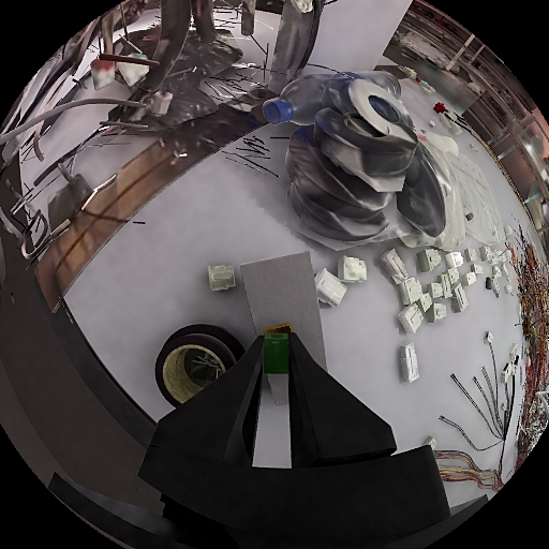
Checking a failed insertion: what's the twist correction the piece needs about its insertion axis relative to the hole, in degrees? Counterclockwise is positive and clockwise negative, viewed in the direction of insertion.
11.5°
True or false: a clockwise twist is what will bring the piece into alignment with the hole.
False
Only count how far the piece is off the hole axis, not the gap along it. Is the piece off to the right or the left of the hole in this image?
The left
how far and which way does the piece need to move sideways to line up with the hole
3.1 mm right
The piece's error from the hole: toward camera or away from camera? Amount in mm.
Away from camera, 1.8 mm.
